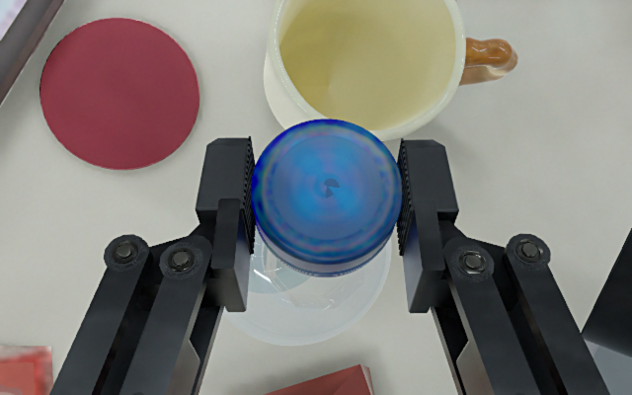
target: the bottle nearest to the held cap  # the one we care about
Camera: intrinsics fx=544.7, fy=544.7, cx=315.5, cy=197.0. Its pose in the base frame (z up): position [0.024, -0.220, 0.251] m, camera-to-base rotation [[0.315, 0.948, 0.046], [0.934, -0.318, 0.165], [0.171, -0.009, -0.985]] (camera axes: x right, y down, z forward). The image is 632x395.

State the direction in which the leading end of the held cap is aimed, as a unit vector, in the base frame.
[0.32, 0.05, -0.95]
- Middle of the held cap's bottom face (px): (324, 209)
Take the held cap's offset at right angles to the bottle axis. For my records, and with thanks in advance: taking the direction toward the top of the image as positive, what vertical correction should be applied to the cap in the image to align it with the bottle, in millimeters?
-13 mm
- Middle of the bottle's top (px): (319, 260)
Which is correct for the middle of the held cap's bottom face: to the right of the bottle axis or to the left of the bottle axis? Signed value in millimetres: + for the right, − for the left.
-1
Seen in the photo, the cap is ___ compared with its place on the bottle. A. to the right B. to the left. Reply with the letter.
B
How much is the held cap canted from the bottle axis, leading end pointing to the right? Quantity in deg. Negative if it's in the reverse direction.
9
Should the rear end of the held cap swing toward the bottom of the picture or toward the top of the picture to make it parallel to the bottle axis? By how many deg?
16 deg down
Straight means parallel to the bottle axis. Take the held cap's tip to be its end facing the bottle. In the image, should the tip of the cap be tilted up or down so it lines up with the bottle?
up
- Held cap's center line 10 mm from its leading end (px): (326, 196)
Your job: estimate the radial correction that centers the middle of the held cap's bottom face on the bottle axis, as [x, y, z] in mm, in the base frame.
[13.1, -2.9, 0.0]
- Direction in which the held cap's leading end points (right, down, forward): [-0.01, 0.29, 0.96]
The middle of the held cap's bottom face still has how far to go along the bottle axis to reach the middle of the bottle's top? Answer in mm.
Hard to tell when looking along the axis: about 6 to 21 mm. A side view would settle it.
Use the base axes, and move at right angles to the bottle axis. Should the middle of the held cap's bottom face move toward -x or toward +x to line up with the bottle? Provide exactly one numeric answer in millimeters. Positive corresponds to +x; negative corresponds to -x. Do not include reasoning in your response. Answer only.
13
